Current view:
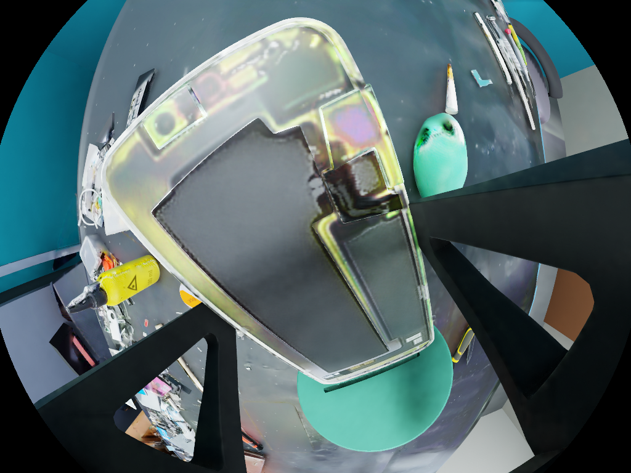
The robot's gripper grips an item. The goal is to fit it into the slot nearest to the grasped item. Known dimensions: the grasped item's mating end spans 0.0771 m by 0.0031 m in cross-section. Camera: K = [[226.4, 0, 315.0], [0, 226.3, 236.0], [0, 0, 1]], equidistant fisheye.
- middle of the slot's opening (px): [371, 374]
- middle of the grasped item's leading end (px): [379, 367]
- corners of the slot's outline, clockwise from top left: [322, 388], [418, 350], [420, 355], [324, 393]
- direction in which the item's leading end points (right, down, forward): [0.43, 0.73, 0.54]
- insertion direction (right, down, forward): [0.36, 0.66, 0.65]
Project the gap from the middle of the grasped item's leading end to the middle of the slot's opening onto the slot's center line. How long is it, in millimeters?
Hard to tell when looking along the axis: about 16 to 35 mm. A look from the side would help.
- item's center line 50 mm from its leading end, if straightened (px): [365, 349]
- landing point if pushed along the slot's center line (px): [383, 372]
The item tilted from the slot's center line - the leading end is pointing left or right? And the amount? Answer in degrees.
right, 4 degrees
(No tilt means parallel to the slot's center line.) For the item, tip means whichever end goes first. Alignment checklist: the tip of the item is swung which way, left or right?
right
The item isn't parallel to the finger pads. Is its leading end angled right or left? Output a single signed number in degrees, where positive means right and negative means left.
-1
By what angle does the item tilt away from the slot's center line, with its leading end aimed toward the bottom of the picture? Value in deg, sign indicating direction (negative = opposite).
7
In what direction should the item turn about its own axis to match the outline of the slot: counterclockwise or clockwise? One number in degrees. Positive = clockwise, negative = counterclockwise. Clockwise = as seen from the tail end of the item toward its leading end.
-2
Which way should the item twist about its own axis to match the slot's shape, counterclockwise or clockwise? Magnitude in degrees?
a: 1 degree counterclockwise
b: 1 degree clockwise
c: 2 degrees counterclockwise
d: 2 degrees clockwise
c
